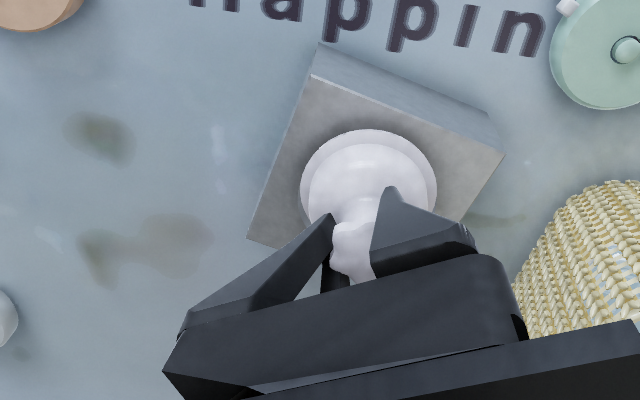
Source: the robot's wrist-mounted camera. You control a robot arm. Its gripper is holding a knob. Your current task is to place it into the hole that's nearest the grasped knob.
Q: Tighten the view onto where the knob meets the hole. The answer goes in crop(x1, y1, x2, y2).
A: crop(240, 10, 560, 330)
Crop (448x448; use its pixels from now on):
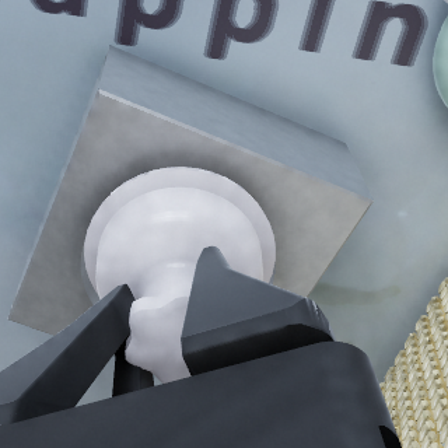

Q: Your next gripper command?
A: Move the knob 10 mm further from the camera. Then guide it straight in.
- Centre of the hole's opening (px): (176, 270)
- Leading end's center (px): (178, 252)
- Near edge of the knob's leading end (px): (178, 166)
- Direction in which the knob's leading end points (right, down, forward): [0.08, -0.52, 0.85]
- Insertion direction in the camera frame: [0.08, -0.54, 0.84]
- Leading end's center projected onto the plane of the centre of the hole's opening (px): (178, 242)
